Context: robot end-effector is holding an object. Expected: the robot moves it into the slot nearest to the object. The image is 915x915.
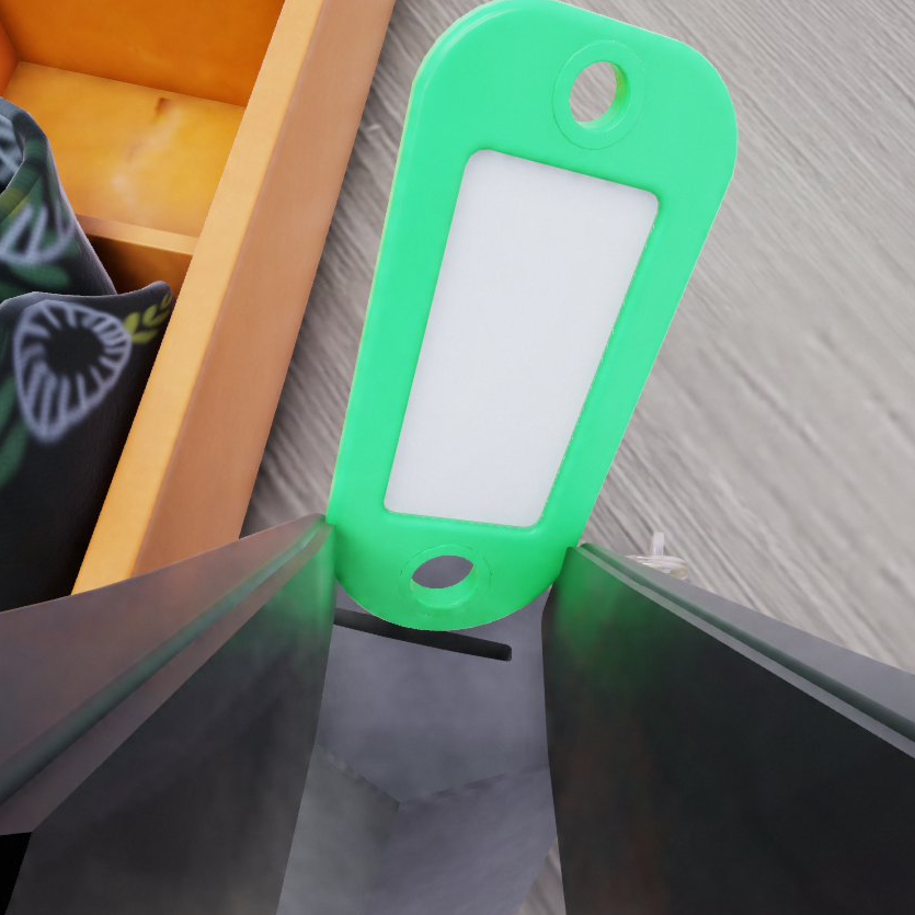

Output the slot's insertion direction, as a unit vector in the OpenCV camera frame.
[-0.26, 0.80, 0.54]

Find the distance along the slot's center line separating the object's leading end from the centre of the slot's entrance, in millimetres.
14.8 mm

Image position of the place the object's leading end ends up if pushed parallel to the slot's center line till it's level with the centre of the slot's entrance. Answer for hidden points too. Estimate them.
(394, 729)

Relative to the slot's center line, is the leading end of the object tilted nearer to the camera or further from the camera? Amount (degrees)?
Further, 1 degree

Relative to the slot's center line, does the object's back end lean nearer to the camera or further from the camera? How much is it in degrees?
Nearer, 1 degree

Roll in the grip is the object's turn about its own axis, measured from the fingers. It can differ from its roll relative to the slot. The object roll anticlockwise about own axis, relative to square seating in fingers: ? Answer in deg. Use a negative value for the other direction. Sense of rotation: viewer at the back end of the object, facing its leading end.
9

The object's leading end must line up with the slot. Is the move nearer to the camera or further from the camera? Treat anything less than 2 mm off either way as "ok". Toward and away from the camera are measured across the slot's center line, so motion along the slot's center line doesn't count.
Further

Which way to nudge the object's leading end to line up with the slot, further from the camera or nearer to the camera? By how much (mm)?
Further, 15.5 mm

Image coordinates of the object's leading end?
(426, 623)

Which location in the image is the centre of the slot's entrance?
(420, 635)

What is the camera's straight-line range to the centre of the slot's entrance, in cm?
9.8 cm

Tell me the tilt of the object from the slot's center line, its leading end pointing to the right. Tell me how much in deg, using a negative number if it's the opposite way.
-1

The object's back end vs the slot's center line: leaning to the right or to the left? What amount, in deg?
Right, 1 degree

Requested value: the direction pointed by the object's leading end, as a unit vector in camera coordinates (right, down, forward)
[-0.26, 0.78, 0.56]

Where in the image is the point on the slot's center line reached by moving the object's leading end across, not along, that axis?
(449, 536)

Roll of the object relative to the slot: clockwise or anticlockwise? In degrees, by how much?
Anticlockwise, 12 degrees

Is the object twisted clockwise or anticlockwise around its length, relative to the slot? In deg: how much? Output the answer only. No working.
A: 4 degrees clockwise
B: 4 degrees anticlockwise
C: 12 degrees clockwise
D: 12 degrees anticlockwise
D
